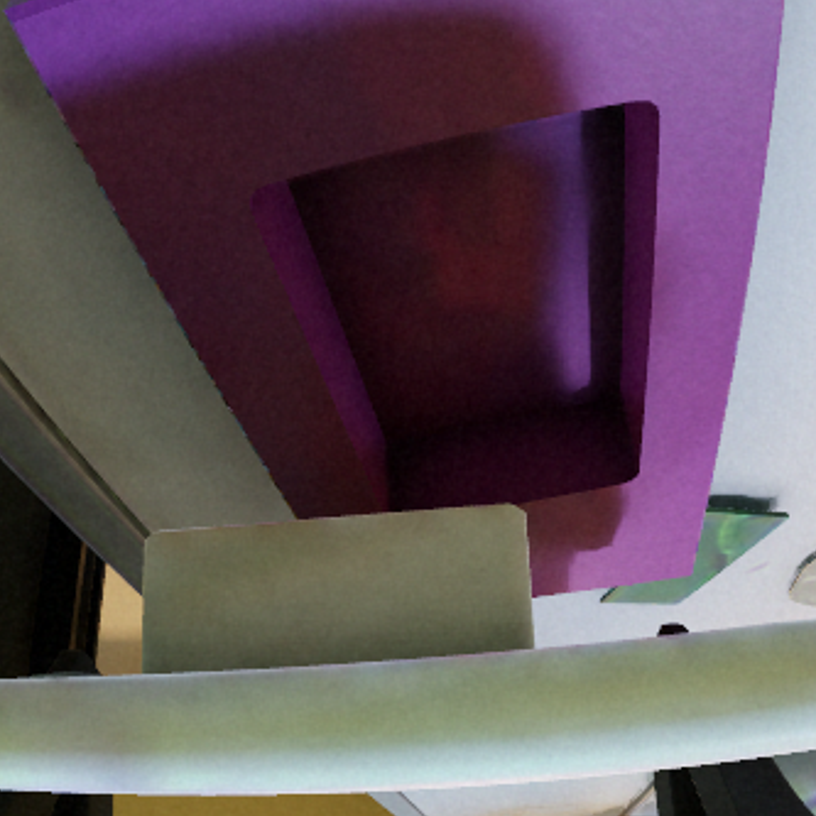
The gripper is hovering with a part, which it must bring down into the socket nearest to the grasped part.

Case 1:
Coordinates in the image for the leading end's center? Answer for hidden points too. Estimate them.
(361, 579)
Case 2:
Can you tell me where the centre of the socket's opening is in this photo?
(489, 367)
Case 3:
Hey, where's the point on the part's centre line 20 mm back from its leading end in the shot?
(369, 751)
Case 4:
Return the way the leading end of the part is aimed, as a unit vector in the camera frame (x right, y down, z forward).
[-0.06, -0.95, 0.31]
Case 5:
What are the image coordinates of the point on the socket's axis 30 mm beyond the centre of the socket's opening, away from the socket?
(520, 625)
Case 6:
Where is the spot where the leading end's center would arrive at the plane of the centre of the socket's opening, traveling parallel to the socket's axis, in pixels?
(359, 467)
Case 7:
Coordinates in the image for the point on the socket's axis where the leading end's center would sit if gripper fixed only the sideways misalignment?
(504, 490)
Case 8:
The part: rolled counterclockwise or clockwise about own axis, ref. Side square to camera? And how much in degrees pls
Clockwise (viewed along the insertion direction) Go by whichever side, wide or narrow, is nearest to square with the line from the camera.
Counterclockwise, 6.1 degrees
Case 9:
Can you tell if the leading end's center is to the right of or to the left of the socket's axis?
Left
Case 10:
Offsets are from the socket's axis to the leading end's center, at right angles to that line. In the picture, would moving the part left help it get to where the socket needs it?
No
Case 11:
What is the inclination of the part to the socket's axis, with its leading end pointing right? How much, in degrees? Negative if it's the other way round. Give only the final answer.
+0.4
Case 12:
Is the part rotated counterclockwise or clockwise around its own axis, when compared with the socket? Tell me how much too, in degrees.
Clockwise, 6.8 degrees
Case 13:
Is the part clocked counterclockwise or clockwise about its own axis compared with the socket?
Clockwise
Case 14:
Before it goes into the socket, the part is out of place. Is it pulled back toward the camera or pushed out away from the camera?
Pushed out
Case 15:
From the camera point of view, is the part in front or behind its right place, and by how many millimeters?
Behind, 18.3 mm
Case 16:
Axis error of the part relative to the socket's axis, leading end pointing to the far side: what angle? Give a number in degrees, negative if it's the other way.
-12.4
